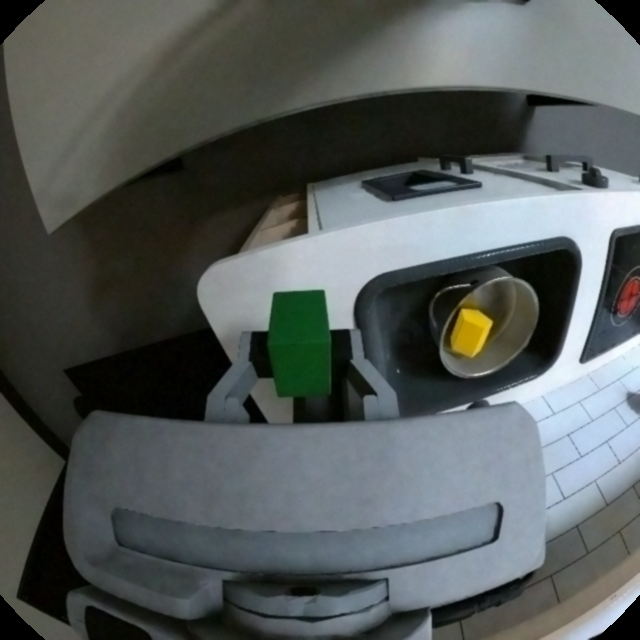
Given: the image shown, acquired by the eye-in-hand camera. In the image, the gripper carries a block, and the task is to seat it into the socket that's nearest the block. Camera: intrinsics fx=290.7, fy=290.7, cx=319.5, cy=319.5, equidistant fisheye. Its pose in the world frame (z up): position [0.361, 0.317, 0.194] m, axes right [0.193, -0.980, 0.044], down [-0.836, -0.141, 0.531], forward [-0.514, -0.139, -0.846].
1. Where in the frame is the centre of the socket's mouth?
(327, 394)
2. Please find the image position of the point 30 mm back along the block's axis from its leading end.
(299, 325)
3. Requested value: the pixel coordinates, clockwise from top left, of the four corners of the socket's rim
(305, 367), (346, 367), (350, 422), (305, 423)
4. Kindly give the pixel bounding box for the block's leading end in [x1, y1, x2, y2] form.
[277, 342, 330, 398]
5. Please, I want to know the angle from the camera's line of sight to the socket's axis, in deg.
24°
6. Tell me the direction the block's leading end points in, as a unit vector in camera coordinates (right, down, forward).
[0.02, 0.78, 0.63]
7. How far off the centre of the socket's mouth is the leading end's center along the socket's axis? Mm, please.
38.2 mm
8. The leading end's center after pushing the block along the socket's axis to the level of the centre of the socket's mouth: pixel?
(302, 396)
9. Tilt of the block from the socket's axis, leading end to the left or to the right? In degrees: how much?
Right, 7°
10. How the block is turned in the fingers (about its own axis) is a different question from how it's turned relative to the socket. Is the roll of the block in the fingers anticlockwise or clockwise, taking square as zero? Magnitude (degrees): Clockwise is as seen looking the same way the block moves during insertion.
Anticlockwise, 1°
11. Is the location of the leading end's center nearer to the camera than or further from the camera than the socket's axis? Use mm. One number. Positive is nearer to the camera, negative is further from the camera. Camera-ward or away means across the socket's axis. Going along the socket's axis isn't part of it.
4.1
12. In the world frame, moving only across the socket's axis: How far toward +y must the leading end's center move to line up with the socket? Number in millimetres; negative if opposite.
-16.0
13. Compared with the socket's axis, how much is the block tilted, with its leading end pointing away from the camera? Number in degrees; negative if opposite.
-13
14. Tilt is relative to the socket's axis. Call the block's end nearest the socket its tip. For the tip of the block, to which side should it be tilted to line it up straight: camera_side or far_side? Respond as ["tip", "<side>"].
["tip", "far_side"]
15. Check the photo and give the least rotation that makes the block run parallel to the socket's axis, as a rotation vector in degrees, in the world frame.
[4, -13, -5]
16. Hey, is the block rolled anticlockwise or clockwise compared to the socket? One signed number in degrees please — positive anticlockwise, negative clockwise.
1
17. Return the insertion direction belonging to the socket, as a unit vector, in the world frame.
[-0.93, -0.12, -0.35]
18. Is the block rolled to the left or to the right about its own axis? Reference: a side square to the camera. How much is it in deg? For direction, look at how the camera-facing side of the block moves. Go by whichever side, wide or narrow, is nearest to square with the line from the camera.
Left, 3°
